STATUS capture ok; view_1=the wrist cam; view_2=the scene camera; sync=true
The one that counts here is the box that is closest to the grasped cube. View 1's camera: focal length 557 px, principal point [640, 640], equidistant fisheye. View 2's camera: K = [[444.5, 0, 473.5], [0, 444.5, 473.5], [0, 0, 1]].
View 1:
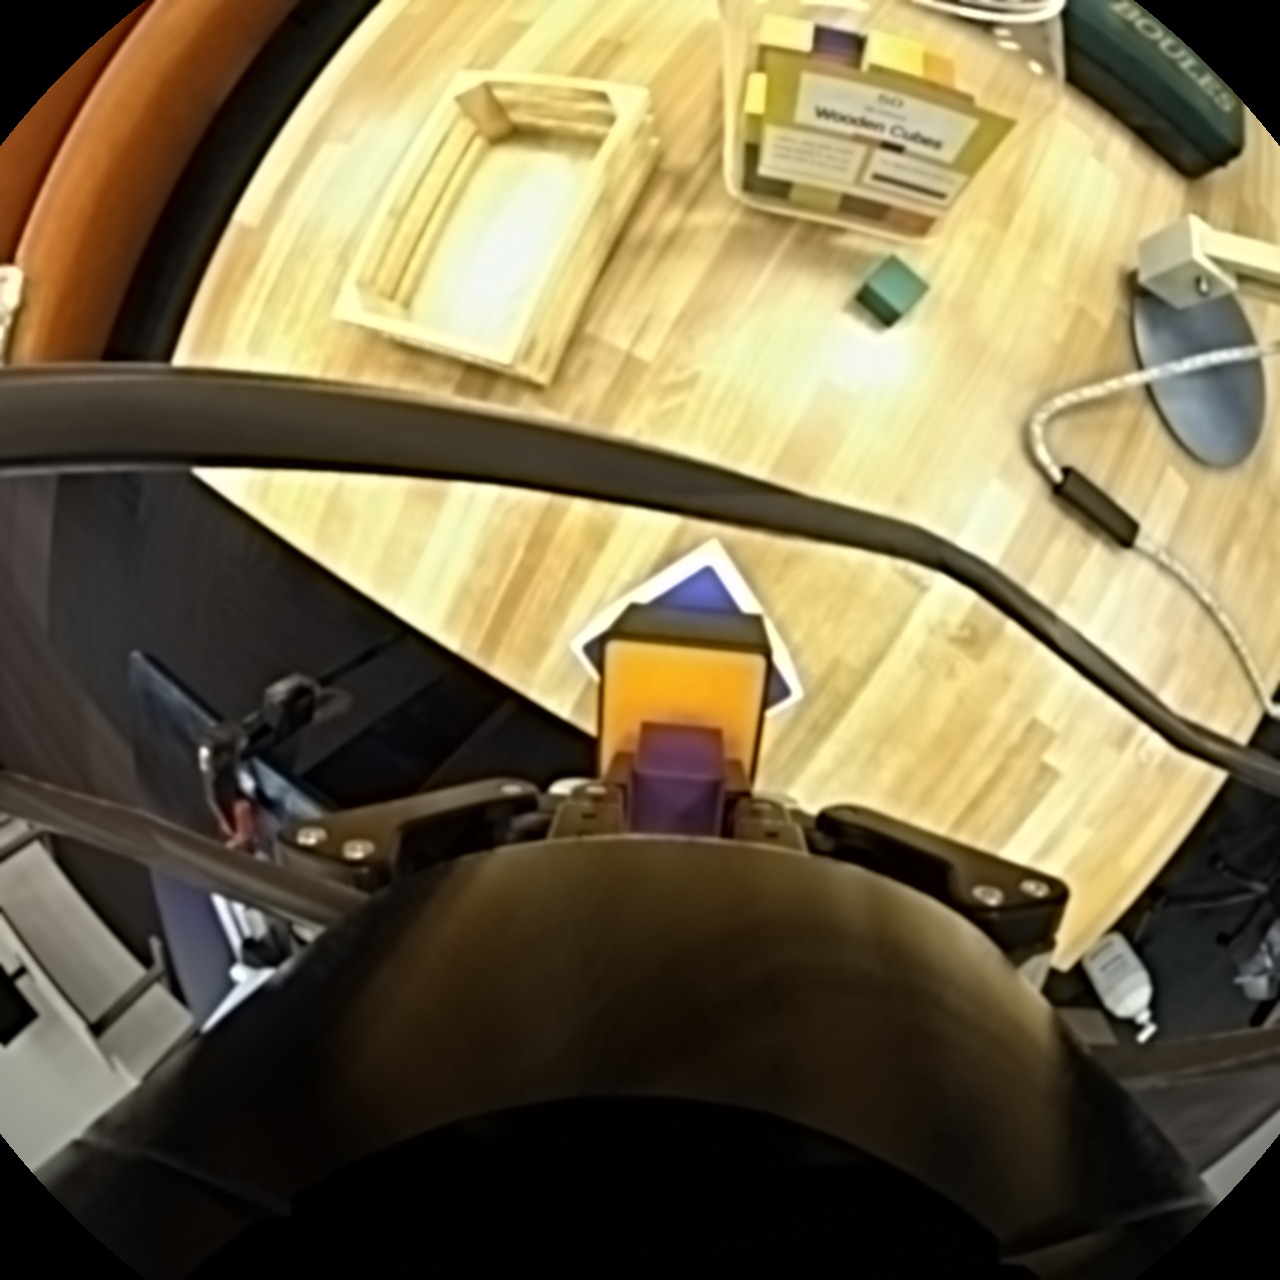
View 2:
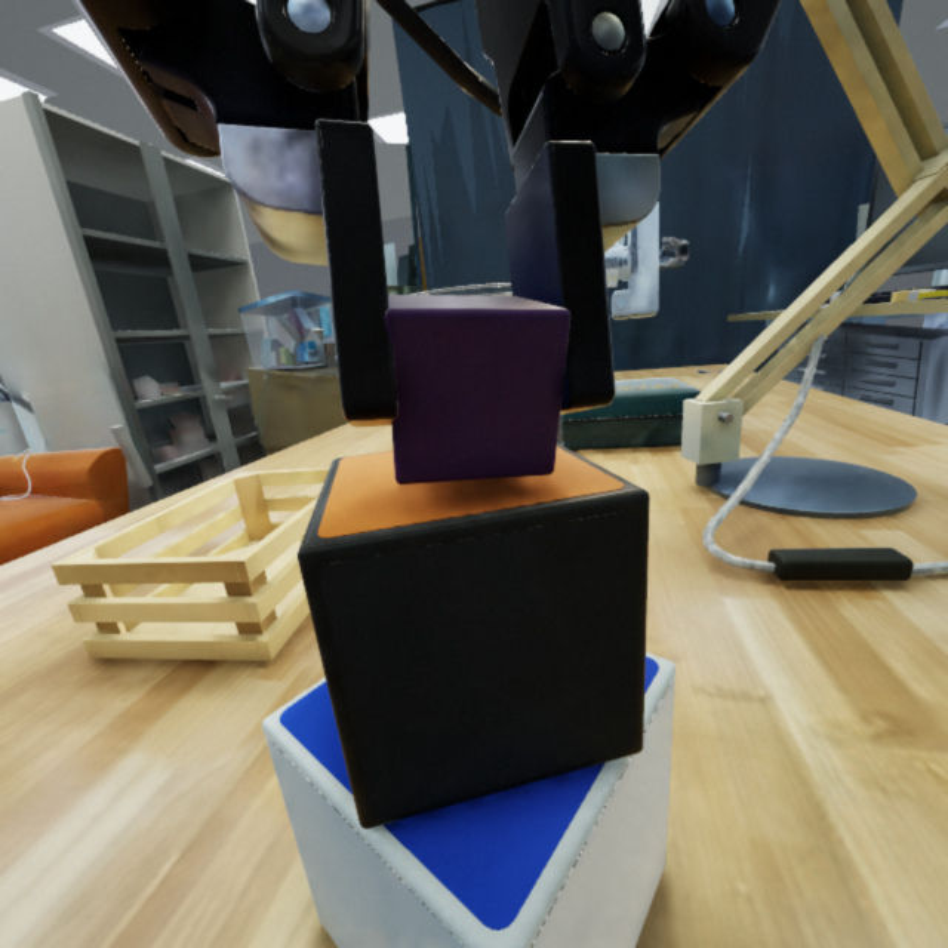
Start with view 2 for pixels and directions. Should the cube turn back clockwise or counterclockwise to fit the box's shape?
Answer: counterclockwise
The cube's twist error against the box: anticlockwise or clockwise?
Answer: The twist error is clockwise.
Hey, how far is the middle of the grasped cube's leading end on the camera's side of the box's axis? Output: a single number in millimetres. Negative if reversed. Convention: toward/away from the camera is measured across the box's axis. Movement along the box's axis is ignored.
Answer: +9
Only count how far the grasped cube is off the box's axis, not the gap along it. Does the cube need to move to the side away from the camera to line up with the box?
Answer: Yes
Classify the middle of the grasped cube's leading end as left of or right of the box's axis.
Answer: right
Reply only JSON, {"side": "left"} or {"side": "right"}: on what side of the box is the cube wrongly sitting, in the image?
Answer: {"side": "right"}
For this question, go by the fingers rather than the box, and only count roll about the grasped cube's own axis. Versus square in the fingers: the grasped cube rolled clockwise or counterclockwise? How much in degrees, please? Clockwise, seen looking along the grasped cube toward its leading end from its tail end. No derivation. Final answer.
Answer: 2 degrees clockwise
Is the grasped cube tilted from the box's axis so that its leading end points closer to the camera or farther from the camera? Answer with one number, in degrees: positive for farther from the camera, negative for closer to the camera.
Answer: +9
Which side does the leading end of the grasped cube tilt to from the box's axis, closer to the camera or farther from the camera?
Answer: farther
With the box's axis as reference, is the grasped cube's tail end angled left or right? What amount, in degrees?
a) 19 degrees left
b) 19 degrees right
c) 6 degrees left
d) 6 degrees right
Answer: d
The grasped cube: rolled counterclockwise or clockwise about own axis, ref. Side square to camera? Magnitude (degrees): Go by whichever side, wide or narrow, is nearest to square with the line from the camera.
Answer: 10 degrees counterclockwise
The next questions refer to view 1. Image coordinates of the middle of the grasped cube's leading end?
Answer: [677, 756]
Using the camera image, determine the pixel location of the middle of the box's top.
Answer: [679, 722]
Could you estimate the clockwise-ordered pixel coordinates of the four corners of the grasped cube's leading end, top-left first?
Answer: [640, 718], [723, 726], [712, 790], [635, 782]
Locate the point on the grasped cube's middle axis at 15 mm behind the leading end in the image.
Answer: [676, 786]
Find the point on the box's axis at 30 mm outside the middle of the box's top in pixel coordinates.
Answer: [670, 765]
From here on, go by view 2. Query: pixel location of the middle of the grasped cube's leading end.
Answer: [464, 450]
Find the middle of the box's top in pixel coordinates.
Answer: [455, 469]
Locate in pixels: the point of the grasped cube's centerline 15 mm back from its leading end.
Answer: [465, 366]
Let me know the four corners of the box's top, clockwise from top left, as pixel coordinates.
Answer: [331, 457], [536, 429], [653, 489], [293, 550]
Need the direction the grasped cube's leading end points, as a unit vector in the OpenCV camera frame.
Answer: [-0.02, 0.90, 0.43]
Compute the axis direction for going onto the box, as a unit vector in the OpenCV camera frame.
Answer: [0.09, 0.95, 0.29]
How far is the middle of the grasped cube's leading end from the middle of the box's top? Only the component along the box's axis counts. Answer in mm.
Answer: 6 mm
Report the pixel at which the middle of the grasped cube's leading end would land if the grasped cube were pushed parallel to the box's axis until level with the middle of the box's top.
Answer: [467, 481]
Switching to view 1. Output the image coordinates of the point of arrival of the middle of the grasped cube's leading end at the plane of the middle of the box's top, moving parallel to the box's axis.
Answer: [679, 748]
